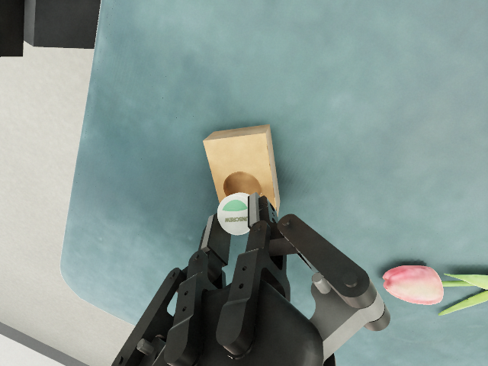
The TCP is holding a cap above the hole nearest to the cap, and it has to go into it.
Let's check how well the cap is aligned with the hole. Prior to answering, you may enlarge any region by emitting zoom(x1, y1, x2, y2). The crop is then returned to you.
zoom(200, 150, 300, 250)
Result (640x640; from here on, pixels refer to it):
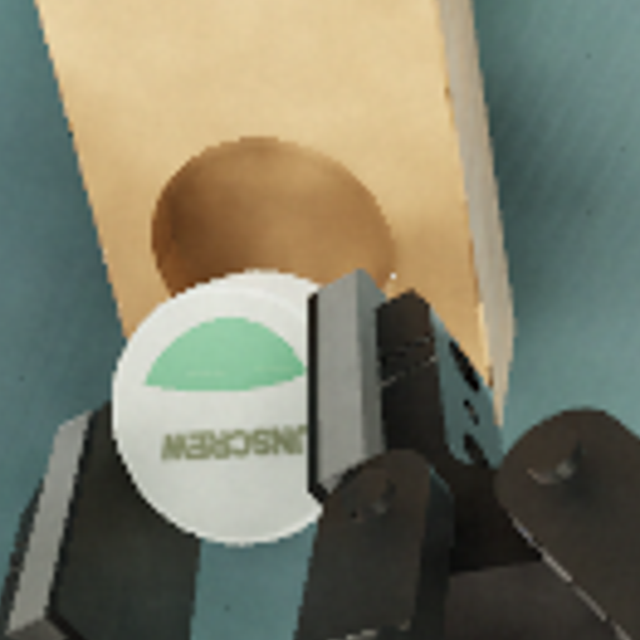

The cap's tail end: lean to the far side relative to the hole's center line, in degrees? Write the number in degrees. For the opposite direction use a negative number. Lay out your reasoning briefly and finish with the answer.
Leading end at (267, 396)
10 mm back along its center line: (240, 409)
If it were straight, that would be at (248, 443)
The difference has a component of 22.6 px to the near side
At about 6.56 px/mm, that's 22.6 / 6.56 = 3.4 mm
Its tail end leans asin(3.4 / 10) = 20° that way, so its leading end points to the far side
So: -20

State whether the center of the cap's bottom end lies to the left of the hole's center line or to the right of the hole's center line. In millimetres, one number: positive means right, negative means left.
6.7

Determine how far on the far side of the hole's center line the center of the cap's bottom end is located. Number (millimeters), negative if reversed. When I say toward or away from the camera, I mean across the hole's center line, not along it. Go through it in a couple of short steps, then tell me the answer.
Leading end at (267, 396), hole at (271, 251)
Gap along the axis ≈ 19.9 mm
Pushed straight in, it lands at (298, 314)
Its miss has a component of 47.6 px to the far side
Scale that way ≈ 6.15 px/mm
Offset = 47.6 / 6.15 = 7.7 mm
So: 7.7

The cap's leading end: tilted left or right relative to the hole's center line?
right

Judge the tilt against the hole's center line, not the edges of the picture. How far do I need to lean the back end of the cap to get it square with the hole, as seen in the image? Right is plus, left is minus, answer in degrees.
14°
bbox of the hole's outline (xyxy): [151, 138, 394, 356]
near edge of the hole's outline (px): (312, 148)
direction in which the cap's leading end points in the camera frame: [0.31, -0.05, 0.95]
